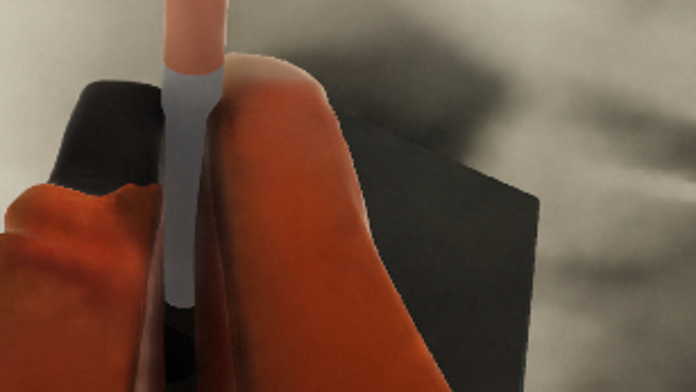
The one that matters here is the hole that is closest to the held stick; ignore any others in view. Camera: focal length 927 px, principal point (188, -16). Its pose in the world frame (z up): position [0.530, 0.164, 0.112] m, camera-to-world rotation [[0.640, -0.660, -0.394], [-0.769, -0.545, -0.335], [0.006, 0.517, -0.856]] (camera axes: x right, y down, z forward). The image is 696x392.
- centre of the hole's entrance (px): (168, 353)
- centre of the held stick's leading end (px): (183, 296)
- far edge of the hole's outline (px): (177, 329)
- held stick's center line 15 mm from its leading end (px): (188, 164)
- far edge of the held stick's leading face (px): (190, 276)
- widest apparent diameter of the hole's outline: 65 px
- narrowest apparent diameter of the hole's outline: 53 px
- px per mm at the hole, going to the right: 11.0
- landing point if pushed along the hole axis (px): (163, 353)

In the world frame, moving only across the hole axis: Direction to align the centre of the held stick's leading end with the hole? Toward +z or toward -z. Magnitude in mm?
0.1 mm -z

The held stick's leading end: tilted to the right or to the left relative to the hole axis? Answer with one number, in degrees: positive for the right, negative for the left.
+11

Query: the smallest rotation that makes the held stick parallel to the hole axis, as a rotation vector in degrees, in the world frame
[0, -1, -12]

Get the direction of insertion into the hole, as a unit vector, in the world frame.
[-0.90, -0.44, 0.00]

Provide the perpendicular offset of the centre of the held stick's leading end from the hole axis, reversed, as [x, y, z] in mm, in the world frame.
[0.2, -0.4, -0.1]
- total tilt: 12°
